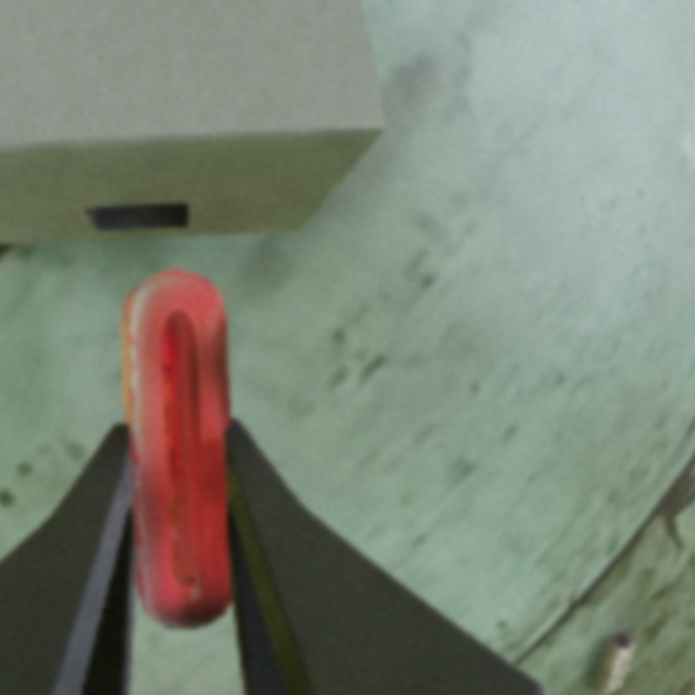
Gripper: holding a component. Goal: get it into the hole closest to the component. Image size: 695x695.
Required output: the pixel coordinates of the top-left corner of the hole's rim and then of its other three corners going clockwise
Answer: (84, 207), (191, 202), (188, 226), (96, 230)

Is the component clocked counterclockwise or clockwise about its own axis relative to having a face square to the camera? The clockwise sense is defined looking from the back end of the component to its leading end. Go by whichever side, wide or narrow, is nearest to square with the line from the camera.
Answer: Clockwise

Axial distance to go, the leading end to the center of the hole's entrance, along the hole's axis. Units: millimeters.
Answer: 10.1 mm

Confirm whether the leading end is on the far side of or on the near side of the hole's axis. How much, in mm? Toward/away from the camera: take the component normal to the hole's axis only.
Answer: Can't tell exactly from this view: somewhere between 6.0 mm to the near side and 5.0 mm to the far side. I'd look again from closer, or from another side.

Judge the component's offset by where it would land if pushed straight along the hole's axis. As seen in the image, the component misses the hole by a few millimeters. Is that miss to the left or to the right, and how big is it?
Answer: To the right, 4.8 mm

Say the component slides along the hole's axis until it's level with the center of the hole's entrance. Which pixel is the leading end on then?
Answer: (166, 219)

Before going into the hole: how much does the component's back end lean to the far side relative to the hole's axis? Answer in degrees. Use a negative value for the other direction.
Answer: +5

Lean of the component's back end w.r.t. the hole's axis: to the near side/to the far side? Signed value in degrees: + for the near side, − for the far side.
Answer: -5

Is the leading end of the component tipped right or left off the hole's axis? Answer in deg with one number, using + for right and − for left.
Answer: 0

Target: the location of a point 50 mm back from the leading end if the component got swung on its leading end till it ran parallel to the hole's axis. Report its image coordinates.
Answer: (182, 547)

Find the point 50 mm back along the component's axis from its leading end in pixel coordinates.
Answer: (179, 540)

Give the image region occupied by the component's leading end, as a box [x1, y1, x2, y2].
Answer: [137, 268, 205, 277]

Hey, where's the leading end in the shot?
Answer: (169, 273)

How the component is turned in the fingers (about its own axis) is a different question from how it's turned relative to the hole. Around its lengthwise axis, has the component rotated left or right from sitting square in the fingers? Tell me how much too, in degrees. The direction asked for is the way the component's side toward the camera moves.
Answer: Right, 9°

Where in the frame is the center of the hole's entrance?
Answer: (140, 217)
